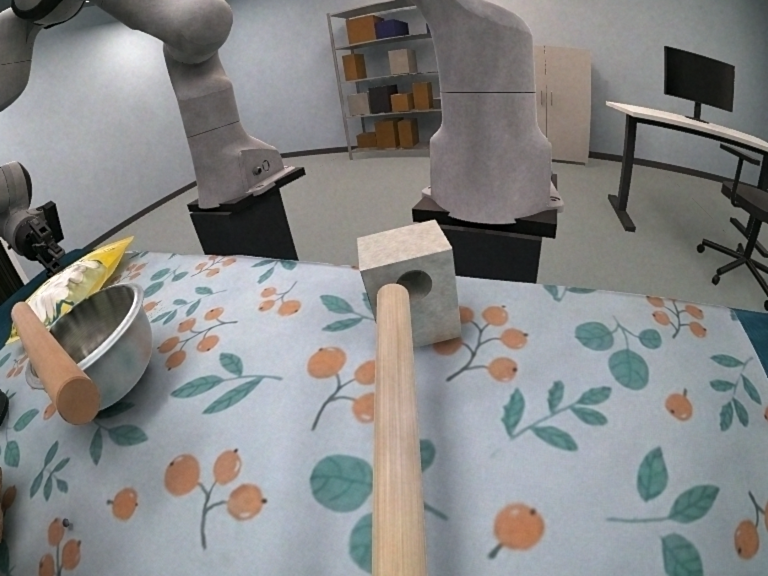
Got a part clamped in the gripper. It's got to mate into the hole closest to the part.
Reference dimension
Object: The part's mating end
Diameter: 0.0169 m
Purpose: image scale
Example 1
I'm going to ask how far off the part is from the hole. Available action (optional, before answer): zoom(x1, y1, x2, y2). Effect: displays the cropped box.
zoom(300, 220, 470, 390)
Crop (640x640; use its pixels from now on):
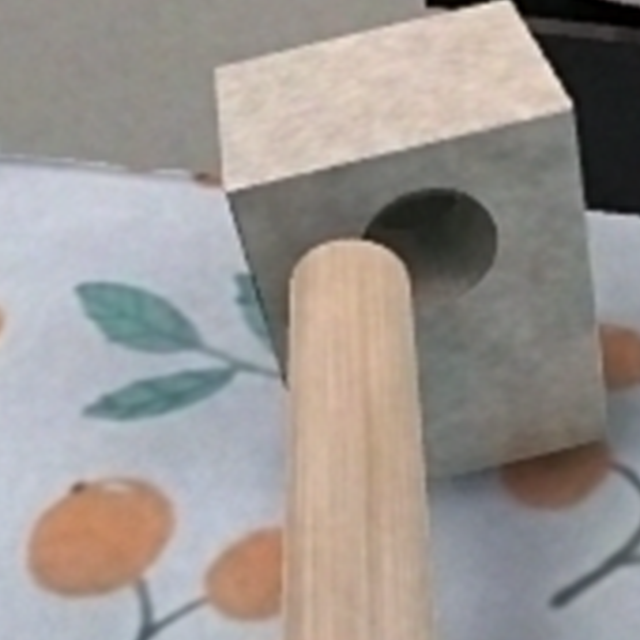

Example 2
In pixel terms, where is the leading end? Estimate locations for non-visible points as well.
x=349, y=283

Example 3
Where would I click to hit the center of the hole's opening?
x=429, y=248

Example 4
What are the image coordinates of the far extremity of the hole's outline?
x=442, y=303

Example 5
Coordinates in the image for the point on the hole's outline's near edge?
x=415, y=190

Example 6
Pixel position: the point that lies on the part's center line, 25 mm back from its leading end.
x=353, y=407

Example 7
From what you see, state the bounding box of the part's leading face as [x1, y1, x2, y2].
[291, 235, 409, 327]

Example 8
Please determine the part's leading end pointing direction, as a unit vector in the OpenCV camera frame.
[0.00, -0.62, 0.79]

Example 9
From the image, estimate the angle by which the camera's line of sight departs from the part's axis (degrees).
40

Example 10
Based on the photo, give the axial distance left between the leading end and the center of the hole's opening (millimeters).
16.4

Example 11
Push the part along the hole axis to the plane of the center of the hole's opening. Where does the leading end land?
x=336, y=222

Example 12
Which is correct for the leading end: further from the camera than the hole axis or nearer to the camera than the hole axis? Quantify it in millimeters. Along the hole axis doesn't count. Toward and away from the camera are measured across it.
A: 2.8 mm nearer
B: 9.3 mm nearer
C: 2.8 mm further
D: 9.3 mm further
B

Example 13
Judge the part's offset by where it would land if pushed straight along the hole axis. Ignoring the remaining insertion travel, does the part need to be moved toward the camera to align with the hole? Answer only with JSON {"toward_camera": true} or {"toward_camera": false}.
{"toward_camera": false}

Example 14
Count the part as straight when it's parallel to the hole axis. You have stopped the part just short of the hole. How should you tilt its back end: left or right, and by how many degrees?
Right, 7°

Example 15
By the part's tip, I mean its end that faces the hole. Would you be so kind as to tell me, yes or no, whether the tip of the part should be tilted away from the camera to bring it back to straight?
Yes

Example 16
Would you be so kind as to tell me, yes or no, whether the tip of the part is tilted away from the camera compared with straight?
No

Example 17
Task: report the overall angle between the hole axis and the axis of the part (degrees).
7
